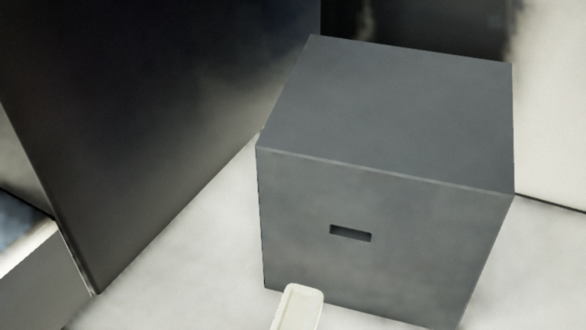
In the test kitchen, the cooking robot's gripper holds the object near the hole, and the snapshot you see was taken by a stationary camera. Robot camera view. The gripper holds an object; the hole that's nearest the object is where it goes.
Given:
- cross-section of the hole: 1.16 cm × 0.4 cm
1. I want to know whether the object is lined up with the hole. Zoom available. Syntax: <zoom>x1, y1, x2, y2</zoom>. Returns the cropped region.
<zoom>230, 170, 390, 330</zoom>
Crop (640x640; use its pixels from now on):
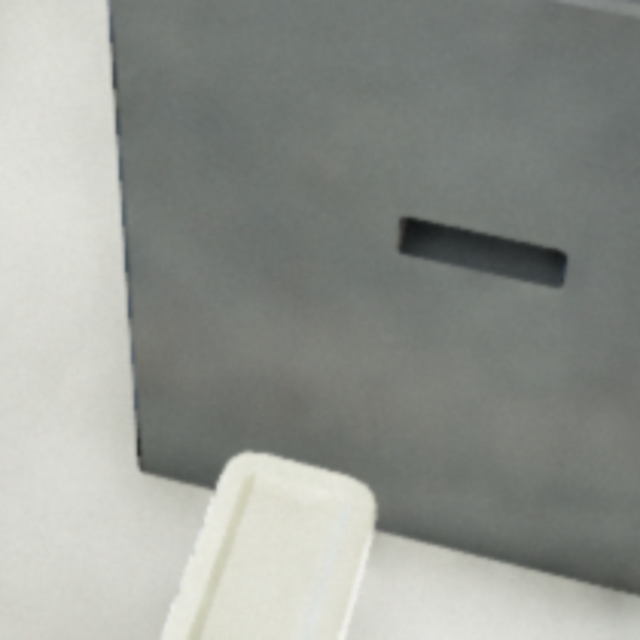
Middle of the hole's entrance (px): (481, 252)
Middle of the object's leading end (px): (305, 478)
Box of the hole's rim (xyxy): [396, 214, 569, 289]
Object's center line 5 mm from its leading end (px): (282, 547)
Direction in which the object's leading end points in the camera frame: [0.29, -0.65, 0.70]
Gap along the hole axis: 21.0 mm
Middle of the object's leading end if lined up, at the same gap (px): (412, 517)
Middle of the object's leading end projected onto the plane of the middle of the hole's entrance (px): (385, 217)

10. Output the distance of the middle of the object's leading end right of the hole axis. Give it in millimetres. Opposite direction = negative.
-6.8

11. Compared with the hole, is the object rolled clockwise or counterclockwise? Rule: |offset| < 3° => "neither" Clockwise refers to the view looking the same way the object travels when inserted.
neither

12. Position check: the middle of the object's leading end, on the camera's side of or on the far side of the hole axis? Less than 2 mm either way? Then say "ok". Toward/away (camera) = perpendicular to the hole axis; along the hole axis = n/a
ok

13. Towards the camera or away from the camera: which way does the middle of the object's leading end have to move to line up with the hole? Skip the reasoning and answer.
Away
